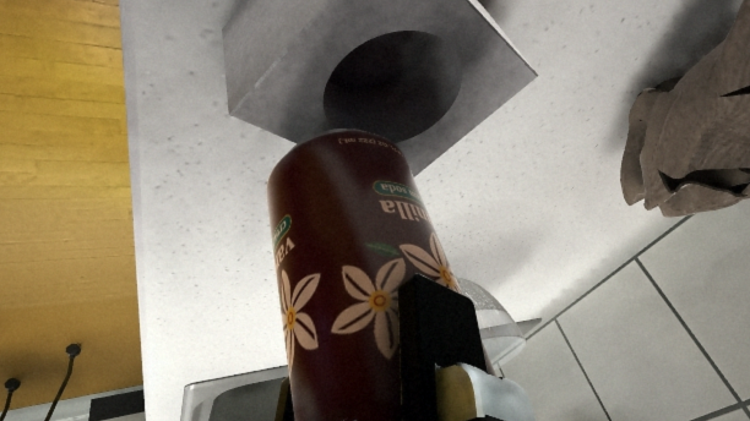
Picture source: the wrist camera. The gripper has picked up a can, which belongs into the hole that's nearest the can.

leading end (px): (335, 168)
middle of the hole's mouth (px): (394, 94)
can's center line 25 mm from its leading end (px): (348, 216)
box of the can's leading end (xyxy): [276, 126, 389, 203]
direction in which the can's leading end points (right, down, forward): [-0.29, -0.73, 0.62]
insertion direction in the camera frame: [-0.29, -0.73, 0.61]
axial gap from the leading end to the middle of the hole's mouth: 11.3 mm
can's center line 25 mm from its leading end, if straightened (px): (348, 217)
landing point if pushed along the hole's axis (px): (329, 148)
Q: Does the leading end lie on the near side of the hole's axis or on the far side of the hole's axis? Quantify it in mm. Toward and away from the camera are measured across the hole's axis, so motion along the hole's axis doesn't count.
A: 17.8 mm to the far side
